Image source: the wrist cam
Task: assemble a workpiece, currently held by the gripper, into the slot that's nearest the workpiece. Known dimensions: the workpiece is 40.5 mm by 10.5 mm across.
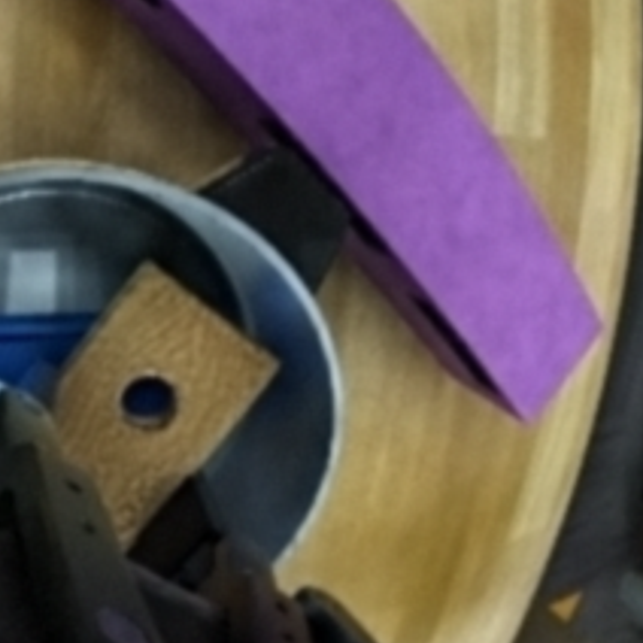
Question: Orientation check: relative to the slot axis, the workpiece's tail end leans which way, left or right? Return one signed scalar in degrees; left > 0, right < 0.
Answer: -7
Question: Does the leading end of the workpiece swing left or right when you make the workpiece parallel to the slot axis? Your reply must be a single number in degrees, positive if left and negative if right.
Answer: -7
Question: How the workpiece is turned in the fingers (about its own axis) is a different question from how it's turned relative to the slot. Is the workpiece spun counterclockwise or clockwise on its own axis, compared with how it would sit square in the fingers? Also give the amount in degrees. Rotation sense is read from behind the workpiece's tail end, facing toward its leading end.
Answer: Counterclockwise, 1 deg
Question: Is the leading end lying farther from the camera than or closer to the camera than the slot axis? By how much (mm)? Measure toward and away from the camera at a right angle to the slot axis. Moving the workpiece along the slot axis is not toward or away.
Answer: Hard to tell from this view: probably between 17.0 mm closer and 3.0 mm closer. A closer look or another angle would help.
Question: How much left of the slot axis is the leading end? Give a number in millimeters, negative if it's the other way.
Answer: -0.3
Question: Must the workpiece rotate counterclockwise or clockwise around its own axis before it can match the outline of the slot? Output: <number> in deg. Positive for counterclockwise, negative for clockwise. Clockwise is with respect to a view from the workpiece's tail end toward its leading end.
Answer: -10
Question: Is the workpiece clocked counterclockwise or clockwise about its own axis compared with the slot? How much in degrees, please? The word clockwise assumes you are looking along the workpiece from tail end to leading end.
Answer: Counterclockwise, 10 deg
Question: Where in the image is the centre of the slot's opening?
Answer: [327, 189]
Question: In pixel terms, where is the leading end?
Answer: [215, 310]
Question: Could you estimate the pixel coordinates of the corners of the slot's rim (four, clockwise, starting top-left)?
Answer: [265, 128], [283, 130], [386, 250], [364, 241]
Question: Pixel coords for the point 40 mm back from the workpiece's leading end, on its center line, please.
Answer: [112, 439]
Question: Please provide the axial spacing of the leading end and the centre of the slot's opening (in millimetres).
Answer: 40.9 mm
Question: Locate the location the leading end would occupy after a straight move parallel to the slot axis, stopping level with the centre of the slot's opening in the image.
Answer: [331, 187]
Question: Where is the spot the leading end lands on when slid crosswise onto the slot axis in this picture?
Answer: [214, 309]
